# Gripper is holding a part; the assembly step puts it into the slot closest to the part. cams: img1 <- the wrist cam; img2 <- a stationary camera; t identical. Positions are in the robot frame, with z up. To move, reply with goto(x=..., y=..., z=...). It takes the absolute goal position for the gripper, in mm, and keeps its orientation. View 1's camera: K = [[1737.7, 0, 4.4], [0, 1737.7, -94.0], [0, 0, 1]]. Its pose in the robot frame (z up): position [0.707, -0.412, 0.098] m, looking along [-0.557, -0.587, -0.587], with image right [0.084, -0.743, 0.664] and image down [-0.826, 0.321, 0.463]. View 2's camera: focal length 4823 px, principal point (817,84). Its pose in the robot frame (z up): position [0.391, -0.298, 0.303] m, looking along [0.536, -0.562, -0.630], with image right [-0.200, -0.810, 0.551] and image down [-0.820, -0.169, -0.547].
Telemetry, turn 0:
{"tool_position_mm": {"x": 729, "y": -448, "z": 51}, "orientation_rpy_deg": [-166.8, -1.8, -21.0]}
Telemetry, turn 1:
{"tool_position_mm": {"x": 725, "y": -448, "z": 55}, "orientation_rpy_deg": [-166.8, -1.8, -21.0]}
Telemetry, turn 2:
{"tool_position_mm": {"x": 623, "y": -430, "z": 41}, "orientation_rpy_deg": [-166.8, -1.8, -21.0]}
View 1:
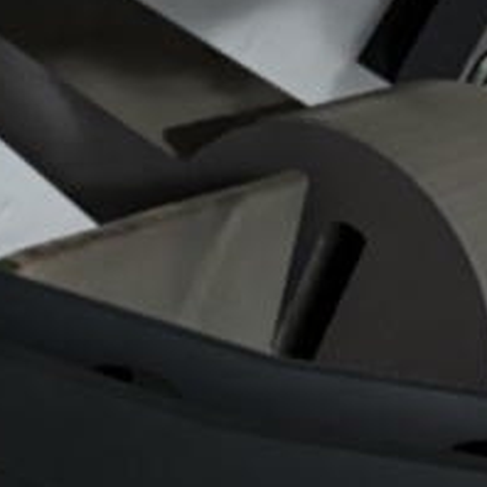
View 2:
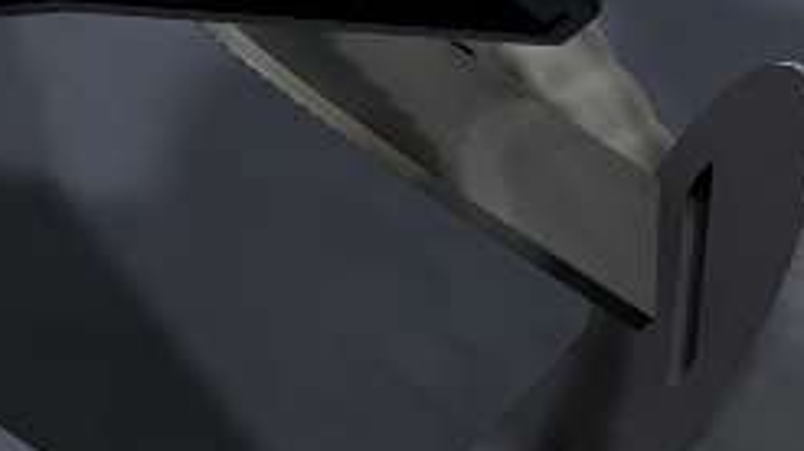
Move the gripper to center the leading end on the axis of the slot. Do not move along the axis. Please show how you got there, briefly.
Now at {"x": 623, "y": -430, "z": 41}
Move by {"x": -3, "y": 1, "z": 4}
x: 623 - 3 = 620
y: -430 + 1 = -429
z: 41 + 4 = 45
So: goto(x=620, y=-429, z=45)
